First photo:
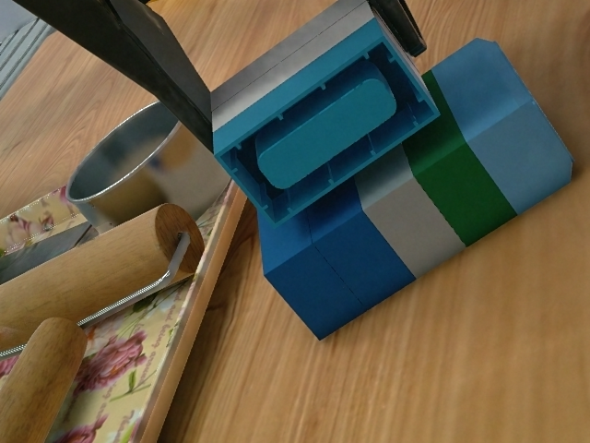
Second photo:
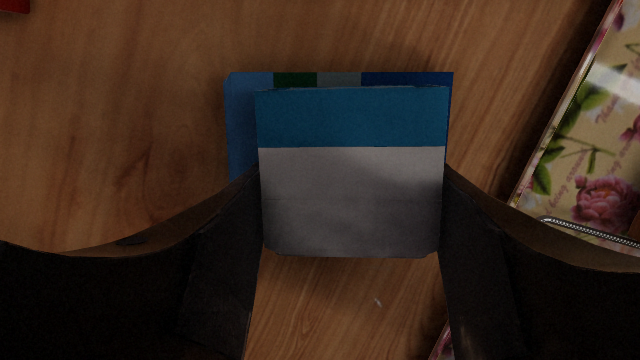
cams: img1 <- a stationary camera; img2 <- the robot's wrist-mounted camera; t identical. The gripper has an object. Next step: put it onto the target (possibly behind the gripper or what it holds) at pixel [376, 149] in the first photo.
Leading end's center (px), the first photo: x=345, y=137
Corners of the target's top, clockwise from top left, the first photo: x=253, y=187, x=480, y=33, x=524, y=104, x=262, y=276
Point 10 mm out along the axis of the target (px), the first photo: x=359, y=127
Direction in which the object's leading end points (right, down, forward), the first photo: [0.58, 0.71, 0.40]
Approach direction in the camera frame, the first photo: [0.58, 0.70, 0.42]
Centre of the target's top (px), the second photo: x=336, y=145
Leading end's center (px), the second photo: x=350, y=157
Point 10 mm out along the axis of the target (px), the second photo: x=335, y=149
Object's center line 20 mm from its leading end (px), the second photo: x=349, y=168
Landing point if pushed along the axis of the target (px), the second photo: x=350, y=153
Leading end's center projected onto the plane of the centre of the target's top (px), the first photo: x=359, y=155
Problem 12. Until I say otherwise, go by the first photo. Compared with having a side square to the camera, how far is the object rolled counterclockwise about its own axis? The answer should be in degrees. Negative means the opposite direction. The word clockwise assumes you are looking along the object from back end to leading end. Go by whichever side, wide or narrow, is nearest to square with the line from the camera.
-8
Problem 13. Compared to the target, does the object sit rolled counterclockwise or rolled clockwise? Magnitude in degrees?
1° counterclockwise
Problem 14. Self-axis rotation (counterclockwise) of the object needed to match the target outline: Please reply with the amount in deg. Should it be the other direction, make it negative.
-1
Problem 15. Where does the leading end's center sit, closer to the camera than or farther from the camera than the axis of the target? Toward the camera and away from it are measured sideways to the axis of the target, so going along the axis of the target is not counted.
Farther
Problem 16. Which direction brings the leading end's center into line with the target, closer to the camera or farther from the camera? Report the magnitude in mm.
4.4 mm closer
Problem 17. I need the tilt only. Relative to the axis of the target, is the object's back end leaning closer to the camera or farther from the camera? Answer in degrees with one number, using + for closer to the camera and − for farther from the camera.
-1
